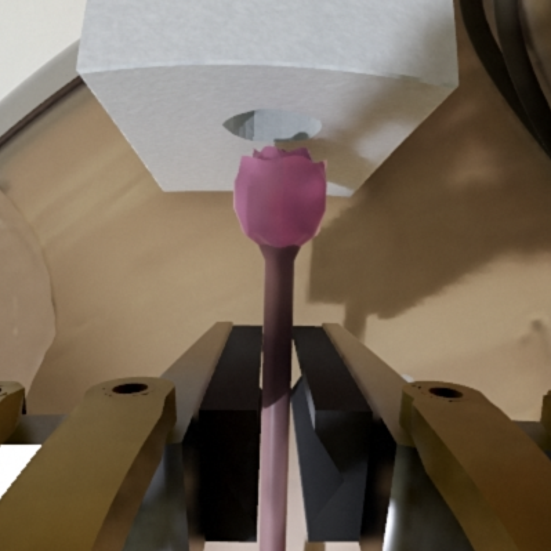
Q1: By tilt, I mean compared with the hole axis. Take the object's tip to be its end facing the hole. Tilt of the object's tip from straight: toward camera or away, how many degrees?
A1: Toward, 14.6°
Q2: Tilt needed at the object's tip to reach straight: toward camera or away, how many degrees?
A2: Away, 14.6°
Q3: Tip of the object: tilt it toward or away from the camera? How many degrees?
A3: Away, 14.6°
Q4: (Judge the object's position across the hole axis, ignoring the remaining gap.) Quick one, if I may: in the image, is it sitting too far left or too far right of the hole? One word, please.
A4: right
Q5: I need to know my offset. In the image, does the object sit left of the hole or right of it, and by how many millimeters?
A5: Right of it, 2.1 mm
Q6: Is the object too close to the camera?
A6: No.
